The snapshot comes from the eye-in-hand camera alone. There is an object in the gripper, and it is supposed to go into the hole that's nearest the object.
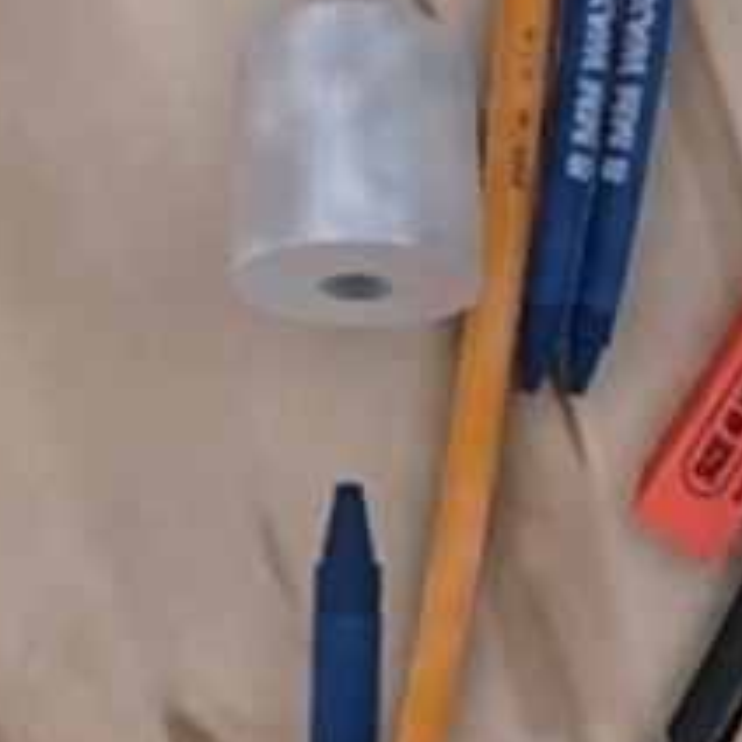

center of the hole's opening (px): x=356, y=287
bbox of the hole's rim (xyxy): [316, 274, 395, 300]
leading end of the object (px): x=348, y=482
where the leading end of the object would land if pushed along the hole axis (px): x=351, y=293
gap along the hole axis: 23 mm
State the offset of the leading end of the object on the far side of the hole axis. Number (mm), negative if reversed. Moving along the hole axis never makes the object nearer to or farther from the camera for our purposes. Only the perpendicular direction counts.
2
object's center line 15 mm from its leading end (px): x=347, y=615
